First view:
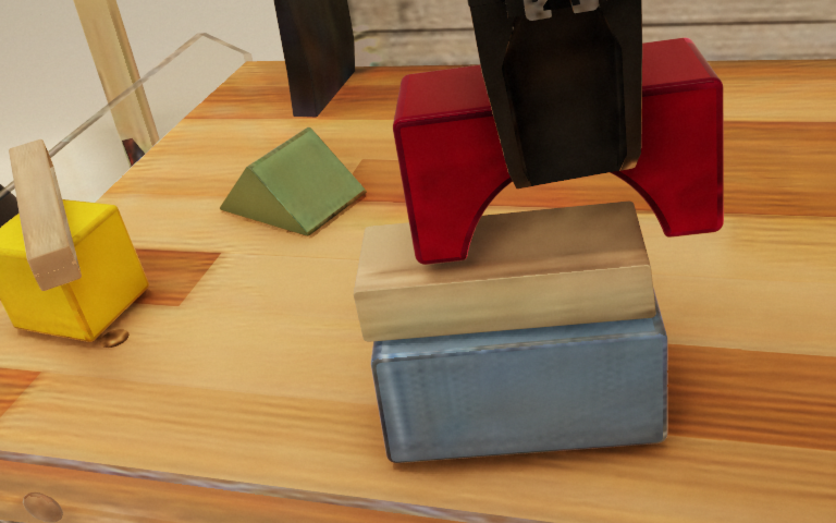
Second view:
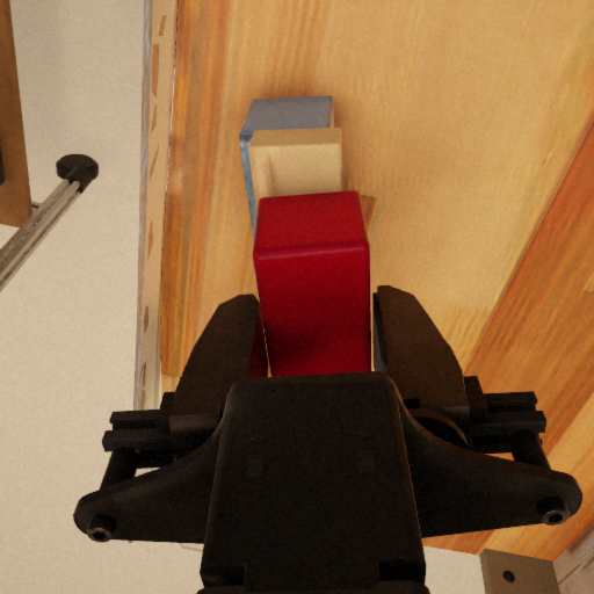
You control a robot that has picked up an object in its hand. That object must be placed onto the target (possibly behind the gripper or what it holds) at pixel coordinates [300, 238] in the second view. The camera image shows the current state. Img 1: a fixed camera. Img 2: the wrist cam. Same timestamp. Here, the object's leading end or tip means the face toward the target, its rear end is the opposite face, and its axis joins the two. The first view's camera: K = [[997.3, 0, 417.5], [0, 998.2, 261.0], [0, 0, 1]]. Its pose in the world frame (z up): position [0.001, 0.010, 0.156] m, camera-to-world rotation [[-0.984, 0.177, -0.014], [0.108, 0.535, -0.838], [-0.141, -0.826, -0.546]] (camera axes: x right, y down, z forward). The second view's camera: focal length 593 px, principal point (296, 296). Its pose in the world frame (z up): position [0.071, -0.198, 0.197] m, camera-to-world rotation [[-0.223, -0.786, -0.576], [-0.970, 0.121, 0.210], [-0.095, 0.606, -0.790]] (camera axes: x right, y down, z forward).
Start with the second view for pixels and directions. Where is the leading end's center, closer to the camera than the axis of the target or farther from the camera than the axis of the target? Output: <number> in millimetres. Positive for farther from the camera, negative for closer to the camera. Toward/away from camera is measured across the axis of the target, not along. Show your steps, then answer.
The second view: leading end at (315, 278), target at (300, 238)
The first view: leading end at (562, 219), target at (497, 243)
Let g be the gap along the axis, d the offset away from the second view's camera, and s the offset to the right in the second view
s ≈ 6.4 mm
In the second view it looks 11.6 mm out along the axis: 0.53 g + 0.85 d - 0.03 s = 11.6
In the first view it looks 3.4 mm out along the axis: 0.84 g - 0.12 d + 0.53 s = 3.4
Solving: g = 1.8 mm, d = 12.7 mm
So: 12.7
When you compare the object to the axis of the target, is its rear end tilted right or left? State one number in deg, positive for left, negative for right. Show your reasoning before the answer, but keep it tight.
Leading end at (315, 278)
30 mm back along its center line: (318, 340)
If it were straight, that would be at (307, 342)
The difference has a component of 10.3 px right
At about 3.65 px/mm, that's 10.3 / 3.65 = 2.8 mm
Its rear end leans asin(2.8 / 30) = 5° that way, so its leading end points left
So: -5
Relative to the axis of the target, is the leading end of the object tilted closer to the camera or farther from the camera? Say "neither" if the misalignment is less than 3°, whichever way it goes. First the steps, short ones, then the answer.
If it were straight, the object would be seen about 36° from end-on
It's seen about 35° from end-on
Its rear end leans 36 - 35 = 1° closer to the camera, so its leading end points farther from the camera
So: neither
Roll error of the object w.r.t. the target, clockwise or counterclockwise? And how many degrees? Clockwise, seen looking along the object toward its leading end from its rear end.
1° counterclockwise
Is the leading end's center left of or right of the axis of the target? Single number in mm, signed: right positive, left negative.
6.4
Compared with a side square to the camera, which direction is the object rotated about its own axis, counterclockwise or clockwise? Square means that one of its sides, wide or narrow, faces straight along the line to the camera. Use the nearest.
Counterclockwise
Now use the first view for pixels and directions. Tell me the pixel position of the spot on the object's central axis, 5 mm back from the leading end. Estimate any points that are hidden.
(560, 197)
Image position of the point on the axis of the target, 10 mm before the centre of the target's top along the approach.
(493, 202)
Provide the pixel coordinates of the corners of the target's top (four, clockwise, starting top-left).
(362, 224), (634, 197), (652, 265), (350, 292)
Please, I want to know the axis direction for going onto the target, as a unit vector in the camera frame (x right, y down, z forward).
[0.14, 0.83, 0.55]
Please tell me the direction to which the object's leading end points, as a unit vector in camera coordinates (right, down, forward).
[0.15, 0.87, 0.46]
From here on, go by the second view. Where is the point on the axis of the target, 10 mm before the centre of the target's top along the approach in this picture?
(297, 256)
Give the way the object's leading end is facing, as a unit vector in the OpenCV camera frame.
[0.00, -0.59, 0.81]
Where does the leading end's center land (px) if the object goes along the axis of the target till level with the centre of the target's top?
(315, 275)
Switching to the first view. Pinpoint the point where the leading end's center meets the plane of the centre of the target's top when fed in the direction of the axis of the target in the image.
(562, 226)
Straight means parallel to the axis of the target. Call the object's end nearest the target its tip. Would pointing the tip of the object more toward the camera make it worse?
Yes
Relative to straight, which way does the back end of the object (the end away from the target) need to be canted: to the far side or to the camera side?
Camera side
